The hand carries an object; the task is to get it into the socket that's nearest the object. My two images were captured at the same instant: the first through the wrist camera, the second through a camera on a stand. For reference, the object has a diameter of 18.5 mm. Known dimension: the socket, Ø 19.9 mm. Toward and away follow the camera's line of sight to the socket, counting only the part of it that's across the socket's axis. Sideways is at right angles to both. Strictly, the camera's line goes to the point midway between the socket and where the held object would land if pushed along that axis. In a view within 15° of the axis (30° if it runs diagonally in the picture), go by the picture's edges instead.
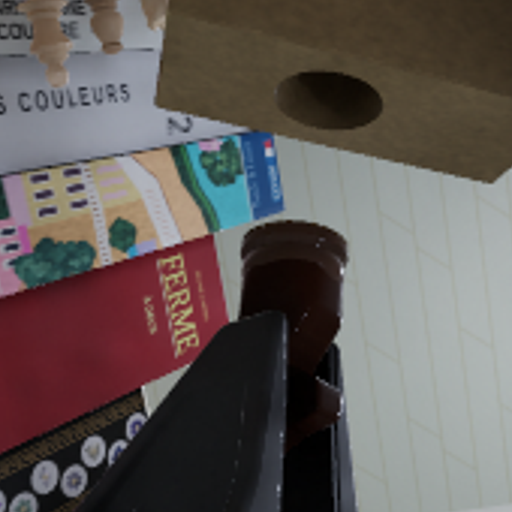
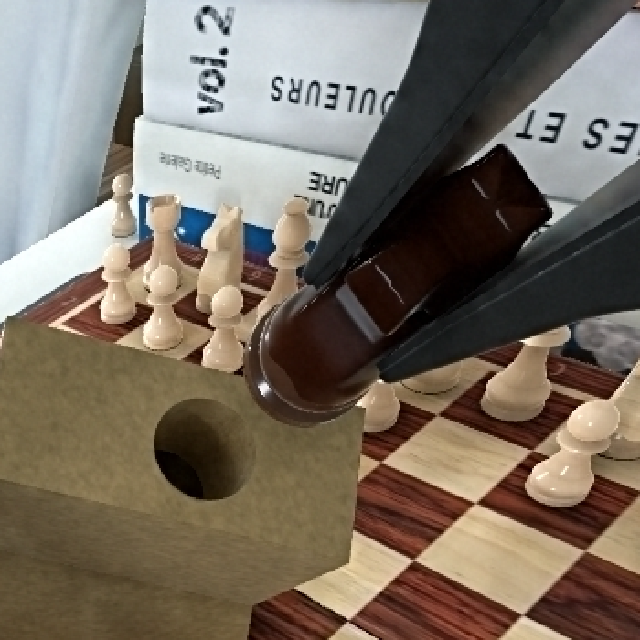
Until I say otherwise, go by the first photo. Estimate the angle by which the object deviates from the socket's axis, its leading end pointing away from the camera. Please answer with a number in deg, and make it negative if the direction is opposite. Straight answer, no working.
7
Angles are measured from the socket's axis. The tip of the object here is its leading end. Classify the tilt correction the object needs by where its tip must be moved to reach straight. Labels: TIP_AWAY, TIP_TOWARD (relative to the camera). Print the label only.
TIP_TOWARD
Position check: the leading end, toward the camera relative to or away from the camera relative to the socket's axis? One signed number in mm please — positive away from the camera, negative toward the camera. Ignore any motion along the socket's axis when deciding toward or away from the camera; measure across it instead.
0.1
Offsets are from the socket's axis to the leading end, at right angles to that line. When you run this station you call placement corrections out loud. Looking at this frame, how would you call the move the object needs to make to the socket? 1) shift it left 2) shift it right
2
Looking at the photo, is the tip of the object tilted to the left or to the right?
To the left.
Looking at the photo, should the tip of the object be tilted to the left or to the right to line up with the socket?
To the right.
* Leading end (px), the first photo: (294, 246)
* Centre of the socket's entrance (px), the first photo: (327, 102)
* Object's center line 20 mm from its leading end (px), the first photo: (288, 356)
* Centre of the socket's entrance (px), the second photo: (205, 448)
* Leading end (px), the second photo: (303, 365)
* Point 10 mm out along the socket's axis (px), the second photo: (230, 423)
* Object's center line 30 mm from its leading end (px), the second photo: (444, 245)
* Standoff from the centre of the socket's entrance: 28.4 mm
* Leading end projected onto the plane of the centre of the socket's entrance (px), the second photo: (216, 448)
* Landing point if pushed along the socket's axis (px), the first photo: (315, 101)
